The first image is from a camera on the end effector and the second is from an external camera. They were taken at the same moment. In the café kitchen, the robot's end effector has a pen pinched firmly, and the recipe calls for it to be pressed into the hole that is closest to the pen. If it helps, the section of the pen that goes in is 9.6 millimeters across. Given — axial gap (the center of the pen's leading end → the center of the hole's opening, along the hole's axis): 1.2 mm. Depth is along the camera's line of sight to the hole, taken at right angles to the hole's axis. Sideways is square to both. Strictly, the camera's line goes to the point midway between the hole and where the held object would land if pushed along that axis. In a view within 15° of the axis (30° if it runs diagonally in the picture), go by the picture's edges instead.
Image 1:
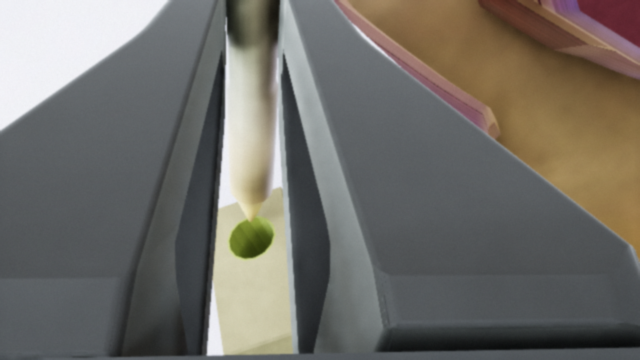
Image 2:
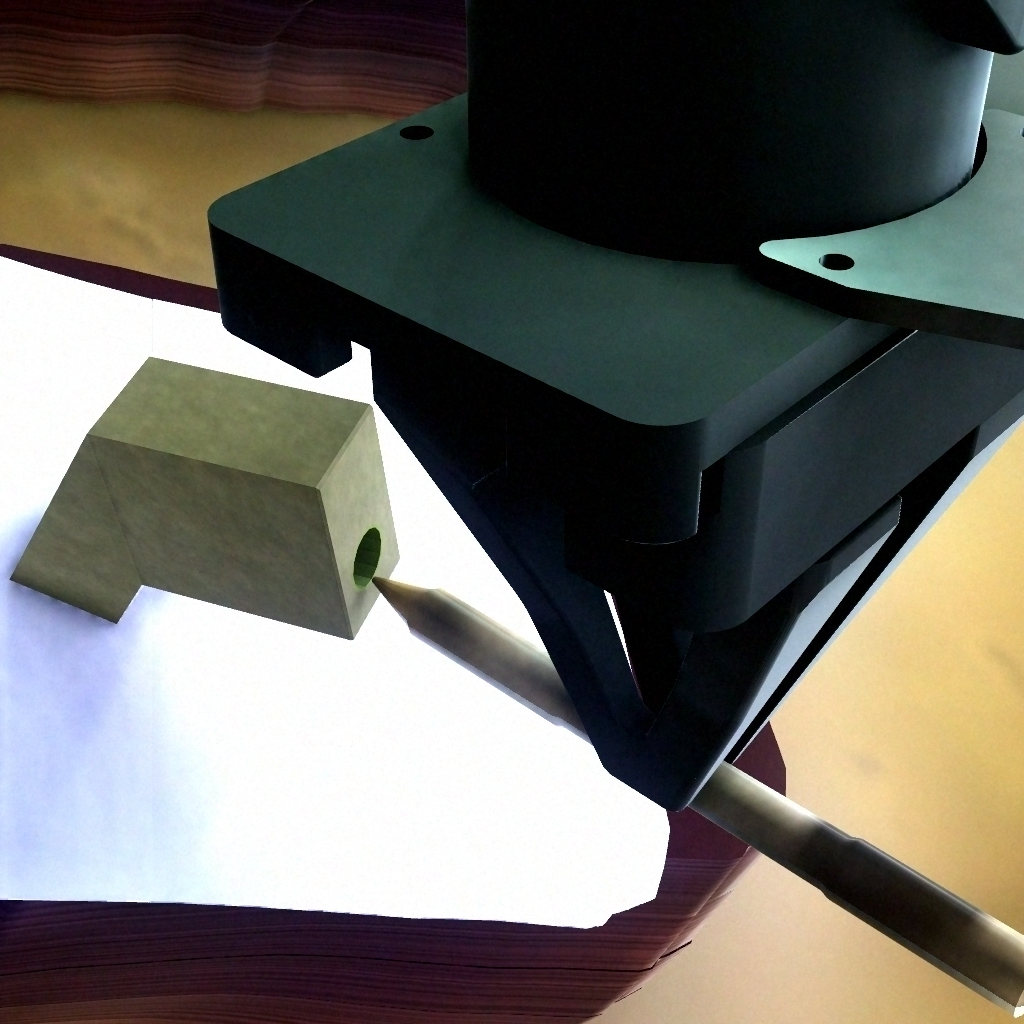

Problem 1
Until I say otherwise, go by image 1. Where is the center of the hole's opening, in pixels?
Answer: x=251, y=237
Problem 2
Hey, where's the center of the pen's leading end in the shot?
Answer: x=250, y=219
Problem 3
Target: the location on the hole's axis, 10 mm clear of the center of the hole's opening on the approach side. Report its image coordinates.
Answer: x=235, y=216
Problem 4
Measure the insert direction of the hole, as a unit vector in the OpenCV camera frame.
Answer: [0.26, 0.55, 0.79]
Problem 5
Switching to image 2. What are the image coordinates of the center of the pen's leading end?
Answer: x=374, y=579
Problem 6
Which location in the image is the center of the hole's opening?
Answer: x=367, y=558
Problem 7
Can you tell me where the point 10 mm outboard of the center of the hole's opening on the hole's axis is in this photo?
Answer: x=420, y=571
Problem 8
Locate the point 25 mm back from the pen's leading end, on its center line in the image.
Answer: x=479, y=643
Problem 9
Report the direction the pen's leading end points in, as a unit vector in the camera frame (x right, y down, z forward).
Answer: [-0.74, -0.41, 0.53]
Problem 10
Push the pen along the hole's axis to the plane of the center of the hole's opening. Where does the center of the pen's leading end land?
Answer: x=368, y=577
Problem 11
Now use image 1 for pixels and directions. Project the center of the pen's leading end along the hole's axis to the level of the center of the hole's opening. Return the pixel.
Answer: x=252, y=222
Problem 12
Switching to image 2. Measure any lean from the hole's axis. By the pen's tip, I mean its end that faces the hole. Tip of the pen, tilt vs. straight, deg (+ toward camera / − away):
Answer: -15°
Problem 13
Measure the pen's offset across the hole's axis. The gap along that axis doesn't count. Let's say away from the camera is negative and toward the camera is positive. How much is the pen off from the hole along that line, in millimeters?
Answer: -2.6 mm
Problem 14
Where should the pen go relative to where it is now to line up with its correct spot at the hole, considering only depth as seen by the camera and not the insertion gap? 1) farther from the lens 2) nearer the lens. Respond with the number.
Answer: 2
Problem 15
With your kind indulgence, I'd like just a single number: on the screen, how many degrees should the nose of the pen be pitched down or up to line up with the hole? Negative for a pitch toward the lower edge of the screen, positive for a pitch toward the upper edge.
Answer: -14°
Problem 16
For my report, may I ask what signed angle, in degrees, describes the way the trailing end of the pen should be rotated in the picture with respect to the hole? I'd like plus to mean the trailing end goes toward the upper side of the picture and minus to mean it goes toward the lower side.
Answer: +14°
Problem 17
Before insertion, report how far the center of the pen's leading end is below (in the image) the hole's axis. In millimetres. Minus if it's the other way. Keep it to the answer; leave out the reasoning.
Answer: 3.3
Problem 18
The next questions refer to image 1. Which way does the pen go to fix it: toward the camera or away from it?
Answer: Toward the camera, 3.6 mm.
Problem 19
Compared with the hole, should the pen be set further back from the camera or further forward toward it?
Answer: Further forward
